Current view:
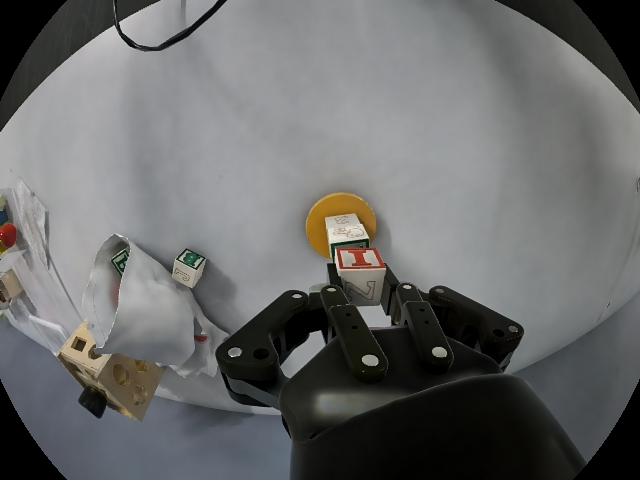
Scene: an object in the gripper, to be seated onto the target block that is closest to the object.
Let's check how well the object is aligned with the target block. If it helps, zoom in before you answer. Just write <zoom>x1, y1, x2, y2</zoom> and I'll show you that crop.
<zoom>290, 210, 390, 310</zoom>
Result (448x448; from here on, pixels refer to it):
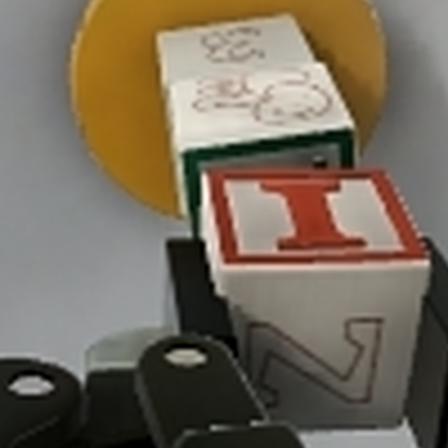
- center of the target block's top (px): (274, 215)
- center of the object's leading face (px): (288, 248)
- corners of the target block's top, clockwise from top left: (176, 148), (356, 123), (364, 276), (197, 300)
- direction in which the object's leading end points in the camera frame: [-0.02, -0.41, 0.91]
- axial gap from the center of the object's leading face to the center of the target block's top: 7.9 mm
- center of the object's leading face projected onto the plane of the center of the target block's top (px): (282, 225)
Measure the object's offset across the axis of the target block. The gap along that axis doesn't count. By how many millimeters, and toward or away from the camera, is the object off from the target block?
2.4 mm away from the camera.
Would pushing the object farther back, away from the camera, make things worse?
Yes
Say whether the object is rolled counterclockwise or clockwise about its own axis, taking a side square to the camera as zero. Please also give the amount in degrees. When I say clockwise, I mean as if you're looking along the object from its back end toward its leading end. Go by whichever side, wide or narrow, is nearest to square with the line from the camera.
clockwise, 18°
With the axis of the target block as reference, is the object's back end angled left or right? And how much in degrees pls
0°
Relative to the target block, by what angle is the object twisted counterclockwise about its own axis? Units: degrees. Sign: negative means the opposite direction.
-8
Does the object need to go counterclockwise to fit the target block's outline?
Yes
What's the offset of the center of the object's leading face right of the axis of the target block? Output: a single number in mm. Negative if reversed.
0.8
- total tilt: 0°
